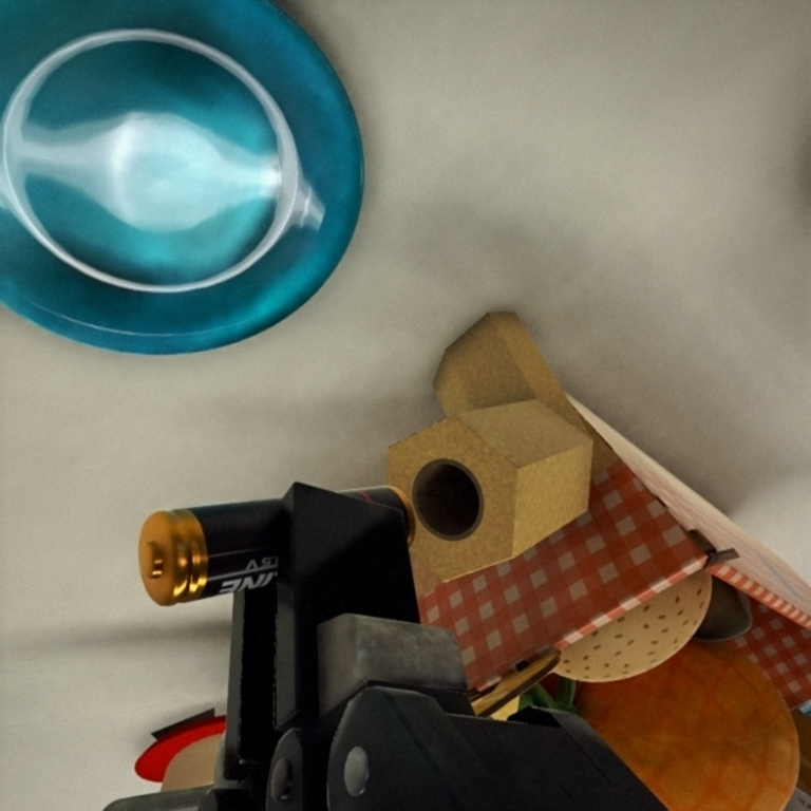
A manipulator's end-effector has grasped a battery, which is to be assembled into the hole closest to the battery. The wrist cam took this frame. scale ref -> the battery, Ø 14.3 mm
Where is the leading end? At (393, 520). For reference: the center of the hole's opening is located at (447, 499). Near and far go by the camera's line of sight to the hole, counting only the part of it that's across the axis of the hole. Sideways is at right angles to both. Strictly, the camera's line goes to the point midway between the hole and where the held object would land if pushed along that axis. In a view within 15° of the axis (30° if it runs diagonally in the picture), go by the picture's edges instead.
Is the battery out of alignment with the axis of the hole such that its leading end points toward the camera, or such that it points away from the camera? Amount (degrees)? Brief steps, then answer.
Leading end at (393, 520)
50 mm back along its center line: (146, 561)
If it were straight, that would be at (191, 599)
The difference has a component of 39.8 px away from the camera
At about 4.4 px/mm, that's 39.8 / 4.4 = 9.0 mm
Its back end leans asin(9.0 / 50) = 10° that way, so its leading end points toward the camera
Final answer: Toward, 10 degrees

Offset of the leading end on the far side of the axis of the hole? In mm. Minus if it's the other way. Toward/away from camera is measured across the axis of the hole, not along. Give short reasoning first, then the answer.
Leading end at (393, 520), hole at (447, 499)
Gap along the axis ≈ 28.2 mm
Pushed straight in, it lands at (460, 494)
Its miss has a component of 14.1 px toward the camera
Scale that way ≈ 3.63 px/mm
Offset = 14.1 / 3.63 = 3.9 mm
Final answer: -3.9

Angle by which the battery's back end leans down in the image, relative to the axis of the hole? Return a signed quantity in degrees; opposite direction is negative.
-9

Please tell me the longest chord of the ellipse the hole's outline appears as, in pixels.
74 px

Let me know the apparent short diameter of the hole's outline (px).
61 px

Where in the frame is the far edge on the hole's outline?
(418, 510)

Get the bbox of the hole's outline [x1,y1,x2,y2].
[416, 463, 479, 535]

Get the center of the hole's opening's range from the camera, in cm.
16.3 cm

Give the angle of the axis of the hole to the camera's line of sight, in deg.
32 degrees

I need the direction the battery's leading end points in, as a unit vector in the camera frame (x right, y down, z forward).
[0.72, 0.00, 0.70]
